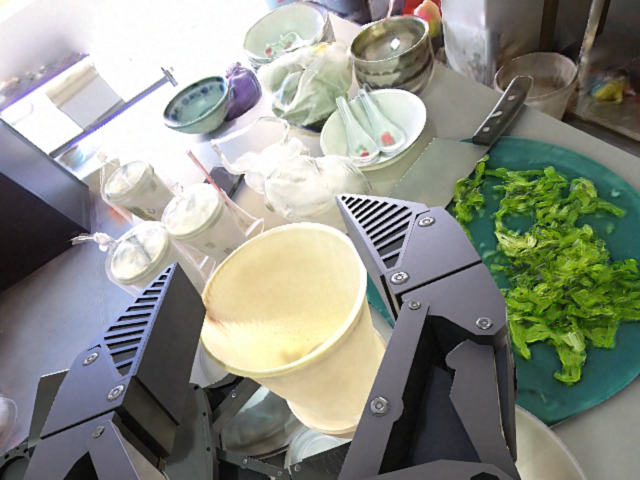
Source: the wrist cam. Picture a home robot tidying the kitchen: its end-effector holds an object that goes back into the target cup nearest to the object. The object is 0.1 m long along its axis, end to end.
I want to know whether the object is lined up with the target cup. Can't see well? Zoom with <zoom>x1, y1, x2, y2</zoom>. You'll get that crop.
<zoom>160, 210, 430, 480</zoom>
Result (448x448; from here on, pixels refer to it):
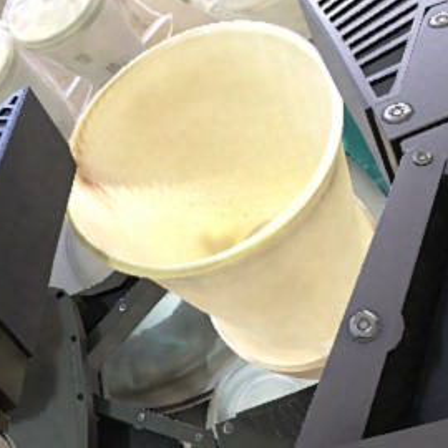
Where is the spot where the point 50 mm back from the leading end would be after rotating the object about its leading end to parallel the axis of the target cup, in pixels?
[248, 238]
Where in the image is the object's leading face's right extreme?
[366, 271]
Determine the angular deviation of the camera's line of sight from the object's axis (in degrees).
27°
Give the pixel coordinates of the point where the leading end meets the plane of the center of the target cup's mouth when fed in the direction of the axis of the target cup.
[311, 289]
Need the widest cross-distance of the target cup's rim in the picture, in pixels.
189 px
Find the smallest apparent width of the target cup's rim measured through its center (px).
170 px
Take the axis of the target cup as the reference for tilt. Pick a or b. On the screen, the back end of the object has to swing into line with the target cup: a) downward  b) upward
a
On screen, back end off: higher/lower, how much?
Higher, 9°
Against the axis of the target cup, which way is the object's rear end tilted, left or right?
Right
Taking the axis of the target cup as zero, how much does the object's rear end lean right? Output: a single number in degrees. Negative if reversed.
2
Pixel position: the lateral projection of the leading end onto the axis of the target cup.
[273, 251]
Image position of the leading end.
[297, 277]
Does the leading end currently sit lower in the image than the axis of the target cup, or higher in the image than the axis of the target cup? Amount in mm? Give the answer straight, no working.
Lower, 10.7 mm
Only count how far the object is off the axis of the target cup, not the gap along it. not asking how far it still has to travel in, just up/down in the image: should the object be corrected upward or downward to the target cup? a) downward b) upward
b
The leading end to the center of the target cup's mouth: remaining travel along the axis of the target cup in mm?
18.8 mm
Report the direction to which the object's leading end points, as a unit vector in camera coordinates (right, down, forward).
[0.31, 0.66, 0.69]
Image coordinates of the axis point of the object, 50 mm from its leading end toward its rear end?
[254, 215]
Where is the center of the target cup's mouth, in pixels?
[288, 264]
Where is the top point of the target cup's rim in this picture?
[287, 178]
